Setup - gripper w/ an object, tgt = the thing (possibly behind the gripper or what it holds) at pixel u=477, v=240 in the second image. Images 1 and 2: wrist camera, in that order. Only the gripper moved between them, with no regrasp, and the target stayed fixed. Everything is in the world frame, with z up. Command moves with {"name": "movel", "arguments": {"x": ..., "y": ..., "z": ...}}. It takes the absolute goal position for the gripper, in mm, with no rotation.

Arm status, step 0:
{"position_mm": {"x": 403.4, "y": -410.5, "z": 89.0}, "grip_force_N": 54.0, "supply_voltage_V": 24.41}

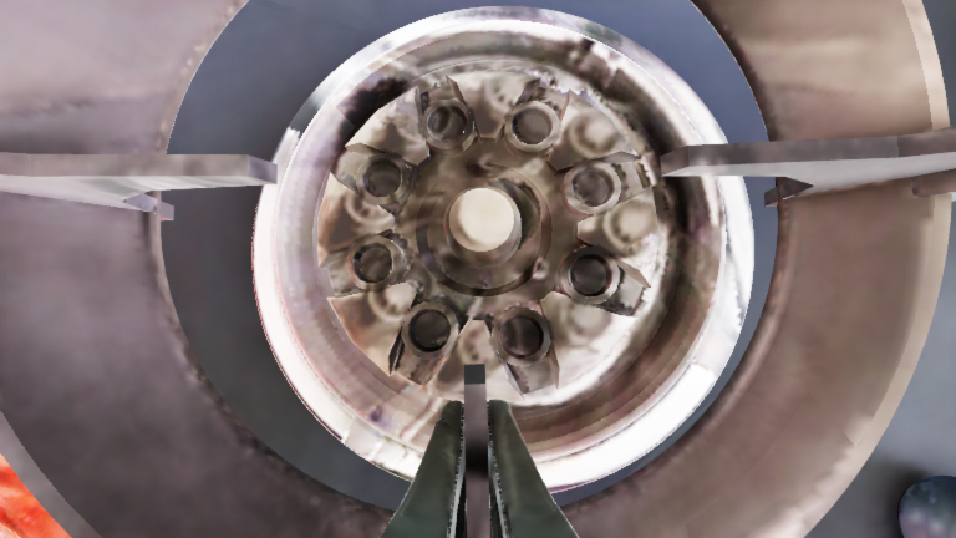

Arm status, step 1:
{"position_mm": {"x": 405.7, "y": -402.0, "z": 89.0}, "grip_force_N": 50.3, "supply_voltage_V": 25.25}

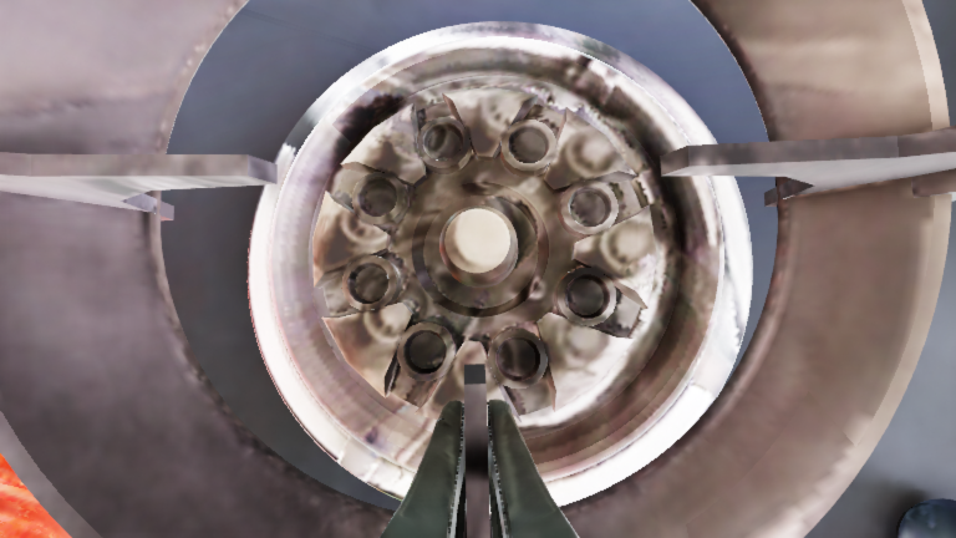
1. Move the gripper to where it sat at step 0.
{"name": "movel", "arguments": {"x": 403.4, "y": -410.5, "z": 89.0}}
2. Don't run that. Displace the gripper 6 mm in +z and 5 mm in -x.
{"name": "movel", "arguments": {"x": 400.7, "y": -402.0, "z": 95.0}}
